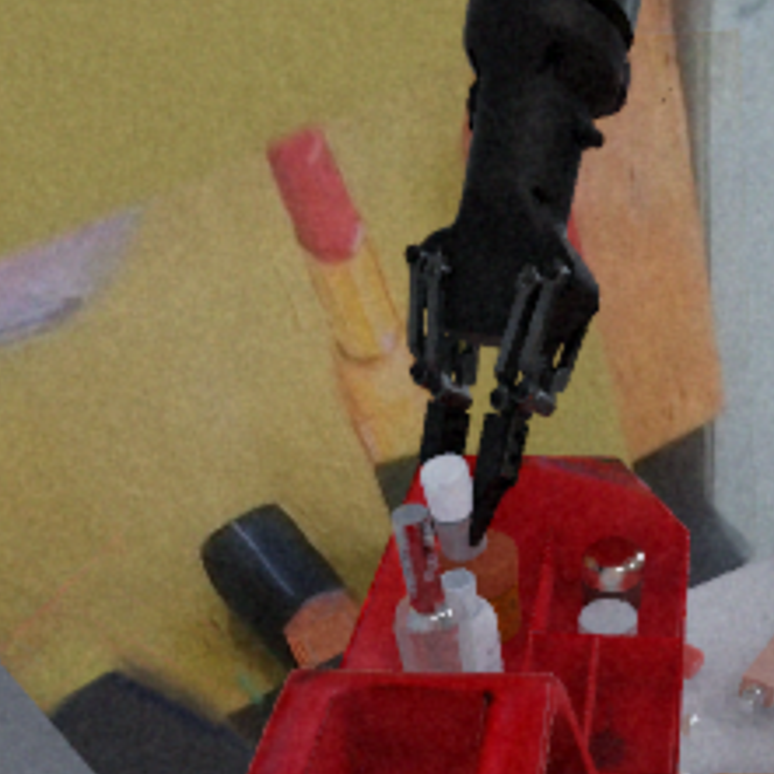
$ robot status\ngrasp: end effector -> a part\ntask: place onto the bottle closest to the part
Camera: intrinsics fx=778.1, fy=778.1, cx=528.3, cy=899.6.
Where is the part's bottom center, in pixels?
(465, 547)
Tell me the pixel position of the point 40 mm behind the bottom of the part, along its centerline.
(445, 477)
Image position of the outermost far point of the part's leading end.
(462, 532)
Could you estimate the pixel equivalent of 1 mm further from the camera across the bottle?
1.1
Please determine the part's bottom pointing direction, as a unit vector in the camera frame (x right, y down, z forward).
[0.18, 0.47, 0.86]
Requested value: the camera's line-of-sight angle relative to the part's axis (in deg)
55°
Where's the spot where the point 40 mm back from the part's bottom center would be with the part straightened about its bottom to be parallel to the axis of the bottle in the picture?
(454, 472)
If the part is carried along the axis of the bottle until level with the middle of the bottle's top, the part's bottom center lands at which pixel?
(469, 572)
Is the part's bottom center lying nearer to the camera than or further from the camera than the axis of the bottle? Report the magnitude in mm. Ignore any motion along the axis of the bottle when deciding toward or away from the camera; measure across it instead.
Can't tell exactly from this view: somewhere between 2 mm nearer and 12 mm further. A closer look or another angle would help.
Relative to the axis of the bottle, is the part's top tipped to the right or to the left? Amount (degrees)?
Left, 7°
